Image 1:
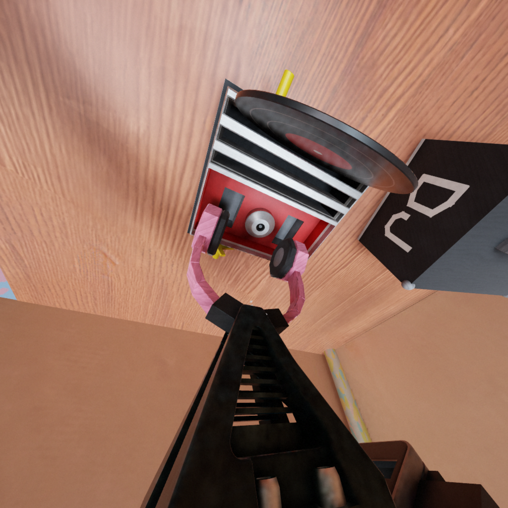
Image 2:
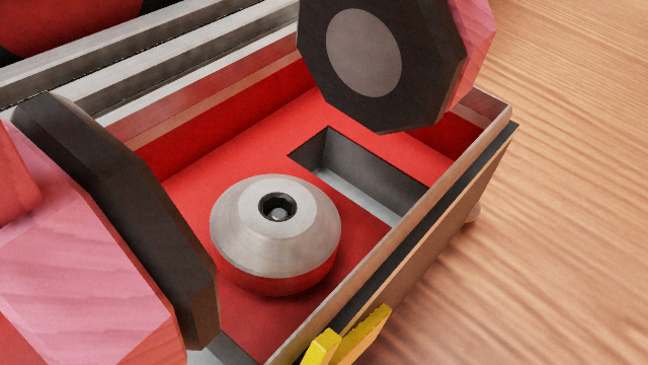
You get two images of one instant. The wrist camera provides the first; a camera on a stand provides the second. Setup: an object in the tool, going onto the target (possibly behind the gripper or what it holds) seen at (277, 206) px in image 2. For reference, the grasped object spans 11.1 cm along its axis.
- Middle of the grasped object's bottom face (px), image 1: [252, 235]
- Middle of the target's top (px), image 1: [260, 227]
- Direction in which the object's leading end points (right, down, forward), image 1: [0.02, -0.61, 0.79]
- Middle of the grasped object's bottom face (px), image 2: [266, 188]
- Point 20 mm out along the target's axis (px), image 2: [282, 154]
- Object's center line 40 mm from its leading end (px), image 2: [270, 44]
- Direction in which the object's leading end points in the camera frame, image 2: [-0.11, 0.63, 0.77]
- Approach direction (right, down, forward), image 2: [-0.13, 0.68, 0.72]
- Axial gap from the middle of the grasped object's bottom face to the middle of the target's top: 19 mm
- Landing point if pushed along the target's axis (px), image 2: [263, 236]
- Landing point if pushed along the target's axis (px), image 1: [251, 227]

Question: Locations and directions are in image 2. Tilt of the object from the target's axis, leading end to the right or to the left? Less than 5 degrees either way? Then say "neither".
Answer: neither

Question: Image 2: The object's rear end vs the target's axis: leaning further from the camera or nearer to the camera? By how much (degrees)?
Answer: Nearer, 4.1 degrees

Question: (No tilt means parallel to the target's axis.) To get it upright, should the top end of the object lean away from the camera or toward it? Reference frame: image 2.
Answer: away

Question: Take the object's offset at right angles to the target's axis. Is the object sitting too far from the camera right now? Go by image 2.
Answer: No

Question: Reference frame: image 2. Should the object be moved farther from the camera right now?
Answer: Yes

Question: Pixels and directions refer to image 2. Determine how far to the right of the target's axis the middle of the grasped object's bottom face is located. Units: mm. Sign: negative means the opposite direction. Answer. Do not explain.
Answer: -3
